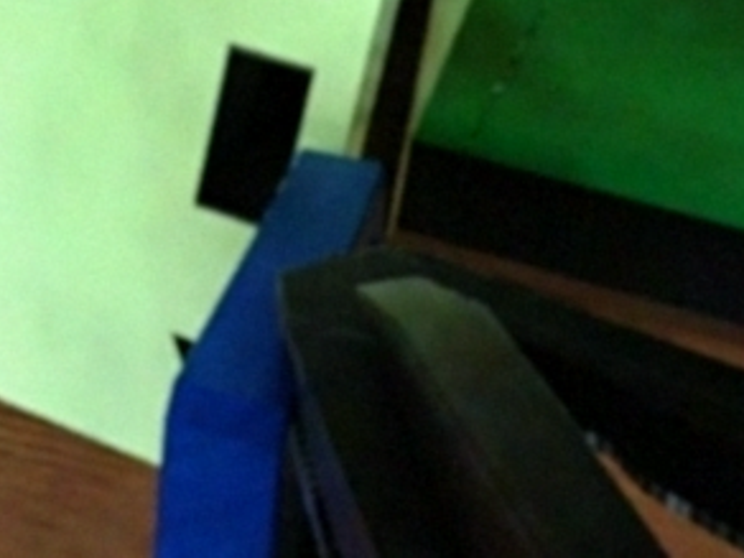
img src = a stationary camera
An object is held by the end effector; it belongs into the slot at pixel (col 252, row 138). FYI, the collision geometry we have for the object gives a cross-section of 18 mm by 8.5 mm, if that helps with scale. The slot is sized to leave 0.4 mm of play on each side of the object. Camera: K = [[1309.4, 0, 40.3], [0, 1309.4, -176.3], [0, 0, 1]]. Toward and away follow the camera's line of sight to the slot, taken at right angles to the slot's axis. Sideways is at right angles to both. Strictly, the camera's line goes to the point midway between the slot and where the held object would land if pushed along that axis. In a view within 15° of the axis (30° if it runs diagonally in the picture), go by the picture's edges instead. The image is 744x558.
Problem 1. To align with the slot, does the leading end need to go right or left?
Left
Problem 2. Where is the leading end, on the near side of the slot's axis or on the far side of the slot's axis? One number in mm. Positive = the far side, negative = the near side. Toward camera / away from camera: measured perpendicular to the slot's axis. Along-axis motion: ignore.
+0.9
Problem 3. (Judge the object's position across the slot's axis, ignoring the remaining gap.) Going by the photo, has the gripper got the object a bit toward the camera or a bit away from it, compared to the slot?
A bit away from the camera, 0.9 mm.
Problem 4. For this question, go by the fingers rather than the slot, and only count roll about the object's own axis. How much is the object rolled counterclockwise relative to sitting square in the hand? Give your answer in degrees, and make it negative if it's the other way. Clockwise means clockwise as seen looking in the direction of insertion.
-1
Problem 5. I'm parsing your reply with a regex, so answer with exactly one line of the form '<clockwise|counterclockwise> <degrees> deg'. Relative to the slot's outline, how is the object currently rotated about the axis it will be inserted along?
counterclockwise 8 deg
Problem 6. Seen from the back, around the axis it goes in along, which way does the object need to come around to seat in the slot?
Clockwise
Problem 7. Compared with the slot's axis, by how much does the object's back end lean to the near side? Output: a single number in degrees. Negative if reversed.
-1
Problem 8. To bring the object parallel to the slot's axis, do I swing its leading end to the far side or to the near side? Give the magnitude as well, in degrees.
1° to the far side
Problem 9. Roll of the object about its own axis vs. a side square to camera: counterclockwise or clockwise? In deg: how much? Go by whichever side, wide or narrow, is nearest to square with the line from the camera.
15° counterclockwise
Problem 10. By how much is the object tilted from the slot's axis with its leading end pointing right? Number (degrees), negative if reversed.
+1
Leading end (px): (342, 219)
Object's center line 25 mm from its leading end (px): (292, 337)
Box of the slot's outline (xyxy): [196, 49, 311, 227]
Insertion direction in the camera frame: [0.36, -0.14, 0.92]
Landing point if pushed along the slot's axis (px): (349, 198)
